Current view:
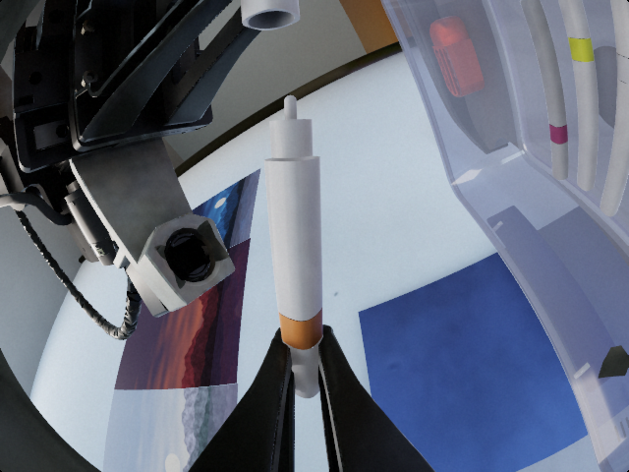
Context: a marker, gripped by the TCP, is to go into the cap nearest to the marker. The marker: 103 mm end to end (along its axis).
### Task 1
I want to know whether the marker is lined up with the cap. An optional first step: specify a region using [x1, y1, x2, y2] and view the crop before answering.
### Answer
[150, 0, 430, 280]
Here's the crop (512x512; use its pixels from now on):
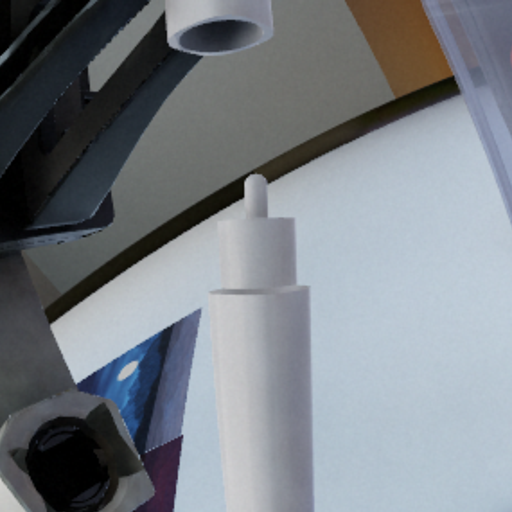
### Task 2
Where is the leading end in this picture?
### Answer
x=255, y=174
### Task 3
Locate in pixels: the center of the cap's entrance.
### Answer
x=221, y=36
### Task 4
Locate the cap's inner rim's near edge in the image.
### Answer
x=218, y=20
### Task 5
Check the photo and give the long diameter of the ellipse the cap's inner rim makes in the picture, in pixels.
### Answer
86
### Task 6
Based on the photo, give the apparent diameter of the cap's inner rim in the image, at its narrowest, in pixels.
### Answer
31
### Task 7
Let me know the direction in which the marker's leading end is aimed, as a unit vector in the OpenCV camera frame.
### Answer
[-0.03, -0.92, -0.38]
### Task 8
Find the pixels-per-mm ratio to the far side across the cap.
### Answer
2.8
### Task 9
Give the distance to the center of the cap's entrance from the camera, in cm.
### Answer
7.2 cm
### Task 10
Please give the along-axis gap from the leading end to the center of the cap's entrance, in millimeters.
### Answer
20.0
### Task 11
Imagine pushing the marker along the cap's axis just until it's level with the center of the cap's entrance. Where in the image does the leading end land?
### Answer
x=242, y=39
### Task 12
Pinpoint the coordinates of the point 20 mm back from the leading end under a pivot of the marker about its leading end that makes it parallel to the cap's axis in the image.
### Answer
x=270, y=319
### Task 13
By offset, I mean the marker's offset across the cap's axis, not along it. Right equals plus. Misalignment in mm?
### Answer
2.7 mm
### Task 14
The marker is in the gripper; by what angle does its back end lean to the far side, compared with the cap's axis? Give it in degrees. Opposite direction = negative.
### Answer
0
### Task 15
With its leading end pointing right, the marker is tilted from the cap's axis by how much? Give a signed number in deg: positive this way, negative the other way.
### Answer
4
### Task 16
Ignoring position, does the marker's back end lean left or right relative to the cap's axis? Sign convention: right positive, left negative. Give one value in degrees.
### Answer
-4
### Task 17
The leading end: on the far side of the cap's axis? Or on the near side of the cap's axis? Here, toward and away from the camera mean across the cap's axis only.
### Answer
far side
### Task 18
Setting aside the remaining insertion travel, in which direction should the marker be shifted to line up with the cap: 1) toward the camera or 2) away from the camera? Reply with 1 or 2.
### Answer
1
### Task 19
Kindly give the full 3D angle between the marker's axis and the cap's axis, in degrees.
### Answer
4
